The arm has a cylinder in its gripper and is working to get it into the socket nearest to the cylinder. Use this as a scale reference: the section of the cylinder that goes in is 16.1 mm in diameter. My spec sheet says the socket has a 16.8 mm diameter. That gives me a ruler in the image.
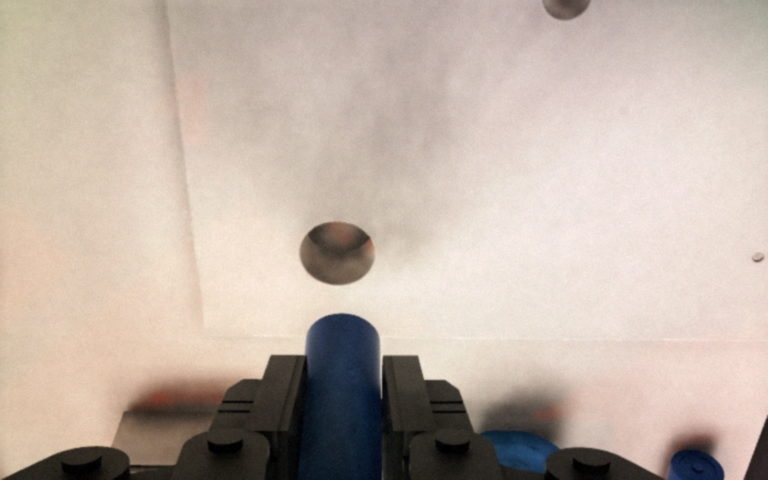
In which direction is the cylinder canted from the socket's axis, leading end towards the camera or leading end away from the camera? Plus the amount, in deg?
towards, 3°
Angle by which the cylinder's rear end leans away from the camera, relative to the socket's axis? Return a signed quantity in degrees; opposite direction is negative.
3
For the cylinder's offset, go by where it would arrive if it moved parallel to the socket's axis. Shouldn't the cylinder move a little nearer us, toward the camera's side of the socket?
Yes
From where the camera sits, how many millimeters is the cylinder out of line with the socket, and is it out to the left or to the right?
2.3 mm, to the right
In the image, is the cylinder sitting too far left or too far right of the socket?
Right
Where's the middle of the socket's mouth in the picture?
(337, 254)
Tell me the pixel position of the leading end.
(343, 340)
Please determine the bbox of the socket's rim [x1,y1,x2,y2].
[300, 221, 374, 284]
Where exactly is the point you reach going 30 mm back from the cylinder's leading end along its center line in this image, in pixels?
(338, 451)
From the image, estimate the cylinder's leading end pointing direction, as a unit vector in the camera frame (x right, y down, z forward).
[-0.01, -0.58, 0.82]
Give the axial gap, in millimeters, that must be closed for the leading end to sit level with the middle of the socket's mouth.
17.2 mm
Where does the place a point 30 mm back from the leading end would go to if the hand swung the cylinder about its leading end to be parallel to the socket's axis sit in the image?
(338, 444)
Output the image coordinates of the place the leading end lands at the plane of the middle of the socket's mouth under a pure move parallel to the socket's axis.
(345, 293)
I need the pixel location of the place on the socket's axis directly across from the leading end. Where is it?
(334, 299)
